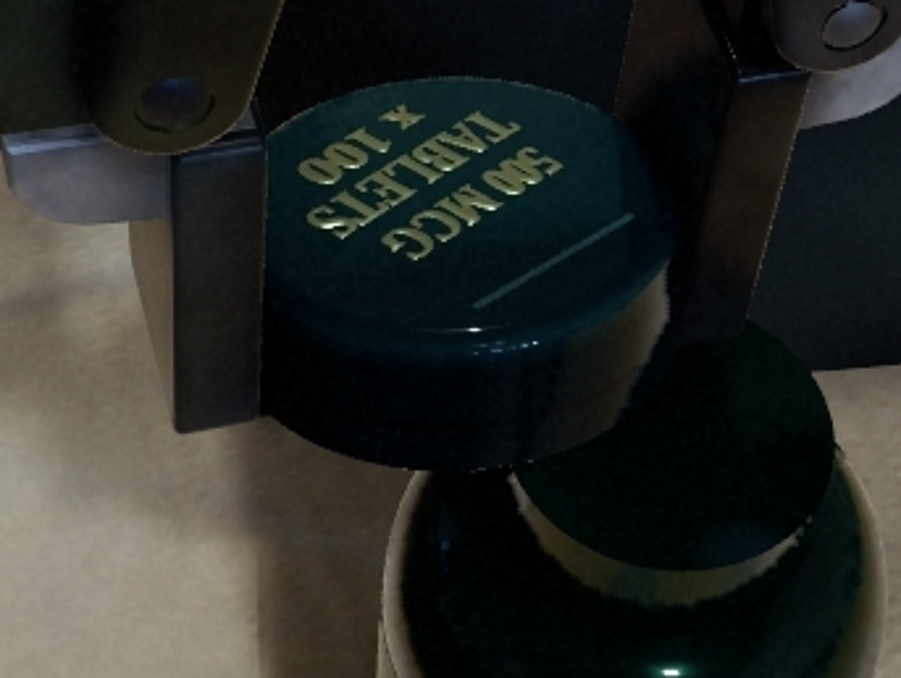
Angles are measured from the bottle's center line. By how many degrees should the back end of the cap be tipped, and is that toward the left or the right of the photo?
6°, toward the right.

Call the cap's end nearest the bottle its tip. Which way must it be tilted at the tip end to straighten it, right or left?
left

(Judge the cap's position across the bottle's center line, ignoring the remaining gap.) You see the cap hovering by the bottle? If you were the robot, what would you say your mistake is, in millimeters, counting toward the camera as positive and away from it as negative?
-2.9 mm

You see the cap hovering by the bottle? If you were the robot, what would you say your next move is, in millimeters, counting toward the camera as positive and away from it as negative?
+2.9 mm

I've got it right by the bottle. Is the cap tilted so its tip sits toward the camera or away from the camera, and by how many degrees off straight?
Tip toward the camera, 12°

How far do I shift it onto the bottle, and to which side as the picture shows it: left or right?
20.5 mm to the right

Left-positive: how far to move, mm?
-20.5 mm
